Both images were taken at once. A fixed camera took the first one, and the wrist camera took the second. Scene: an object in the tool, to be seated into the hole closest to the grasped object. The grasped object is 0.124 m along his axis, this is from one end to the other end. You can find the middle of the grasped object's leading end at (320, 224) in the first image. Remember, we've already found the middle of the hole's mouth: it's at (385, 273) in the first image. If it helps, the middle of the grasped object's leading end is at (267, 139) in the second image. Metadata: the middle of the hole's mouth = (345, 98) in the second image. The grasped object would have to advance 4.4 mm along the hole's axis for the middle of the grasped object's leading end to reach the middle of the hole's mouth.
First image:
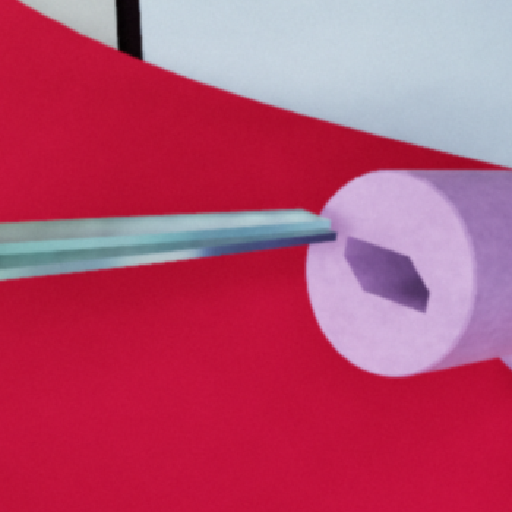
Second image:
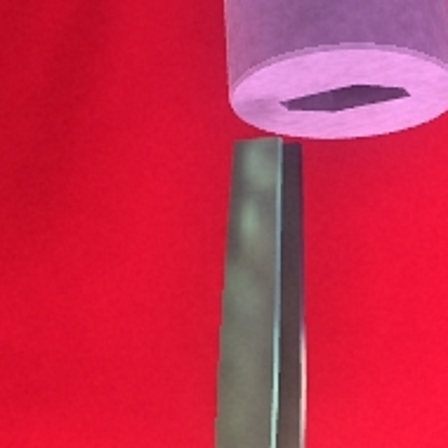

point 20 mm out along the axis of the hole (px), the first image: (268, 285)
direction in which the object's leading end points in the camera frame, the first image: [0.69, -0.05, 0.72]
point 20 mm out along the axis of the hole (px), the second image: (358, 283)
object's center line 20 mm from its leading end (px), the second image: (261, 333)
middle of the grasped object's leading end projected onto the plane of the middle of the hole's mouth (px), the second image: (265, 100)
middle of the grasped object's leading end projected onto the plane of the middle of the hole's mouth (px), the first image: (344, 223)

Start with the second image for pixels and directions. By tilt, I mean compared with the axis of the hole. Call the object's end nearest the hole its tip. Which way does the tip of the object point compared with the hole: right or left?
Right

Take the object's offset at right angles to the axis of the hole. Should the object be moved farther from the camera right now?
Yes

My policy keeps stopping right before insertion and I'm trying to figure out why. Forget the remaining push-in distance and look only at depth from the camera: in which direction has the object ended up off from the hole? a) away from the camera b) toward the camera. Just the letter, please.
b

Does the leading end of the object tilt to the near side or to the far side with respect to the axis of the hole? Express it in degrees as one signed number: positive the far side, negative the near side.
-7

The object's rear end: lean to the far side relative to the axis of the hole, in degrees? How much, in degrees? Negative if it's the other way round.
7
